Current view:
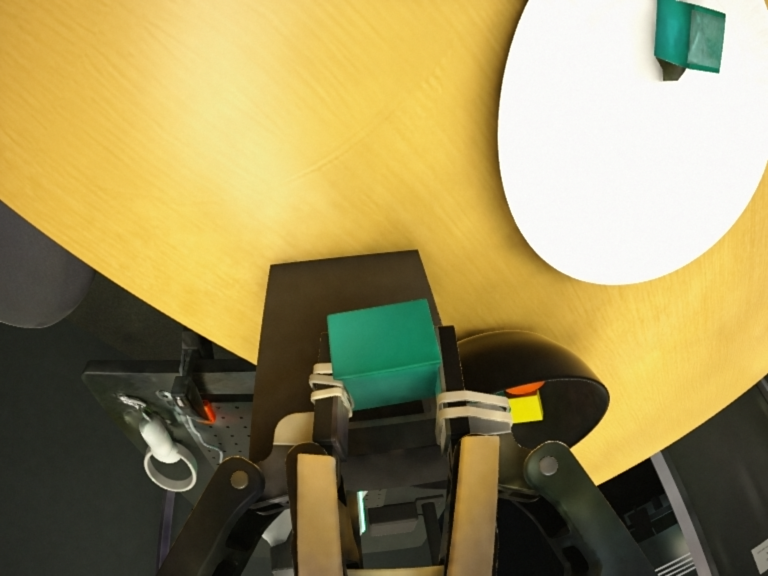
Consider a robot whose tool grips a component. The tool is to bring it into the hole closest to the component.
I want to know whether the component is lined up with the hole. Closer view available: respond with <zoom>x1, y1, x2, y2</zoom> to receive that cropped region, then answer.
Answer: <zoom>310, 260, 510, 460</zoom>
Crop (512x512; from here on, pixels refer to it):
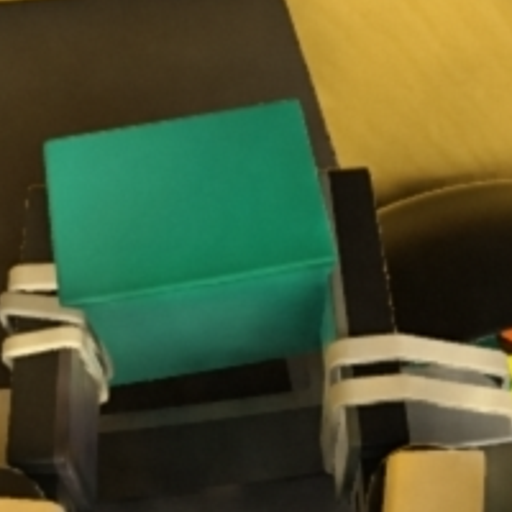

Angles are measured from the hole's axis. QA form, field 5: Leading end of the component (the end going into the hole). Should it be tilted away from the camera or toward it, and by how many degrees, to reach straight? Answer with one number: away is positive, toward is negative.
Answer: -14.8°

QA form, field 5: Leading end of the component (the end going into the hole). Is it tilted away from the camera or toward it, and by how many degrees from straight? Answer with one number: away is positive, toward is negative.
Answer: 14.8°

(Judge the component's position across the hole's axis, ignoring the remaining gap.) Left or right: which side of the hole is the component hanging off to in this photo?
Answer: right

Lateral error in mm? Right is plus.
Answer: 1.9 mm

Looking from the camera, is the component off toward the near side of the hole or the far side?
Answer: Far side

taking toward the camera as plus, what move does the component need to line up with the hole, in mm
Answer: +2.3 mm

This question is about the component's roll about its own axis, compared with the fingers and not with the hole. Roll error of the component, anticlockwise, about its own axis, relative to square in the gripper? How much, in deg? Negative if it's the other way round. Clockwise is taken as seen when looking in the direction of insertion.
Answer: 6.4

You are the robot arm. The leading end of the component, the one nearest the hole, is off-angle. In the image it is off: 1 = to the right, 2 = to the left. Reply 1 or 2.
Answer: 1

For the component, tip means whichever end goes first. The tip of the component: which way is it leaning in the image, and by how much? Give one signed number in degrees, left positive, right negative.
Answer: -3.4°

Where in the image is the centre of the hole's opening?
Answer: (190, 338)

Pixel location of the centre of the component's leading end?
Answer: (201, 299)

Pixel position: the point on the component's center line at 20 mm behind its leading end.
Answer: (191, 246)

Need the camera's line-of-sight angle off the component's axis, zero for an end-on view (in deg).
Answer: 20.7

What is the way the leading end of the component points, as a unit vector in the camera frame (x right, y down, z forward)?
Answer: [0.08, 0.55, 0.83]

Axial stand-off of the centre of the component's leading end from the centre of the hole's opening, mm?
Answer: 6.9 mm

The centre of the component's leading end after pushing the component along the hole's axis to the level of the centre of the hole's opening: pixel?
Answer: (202, 325)

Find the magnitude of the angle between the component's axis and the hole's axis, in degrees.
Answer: 15.2
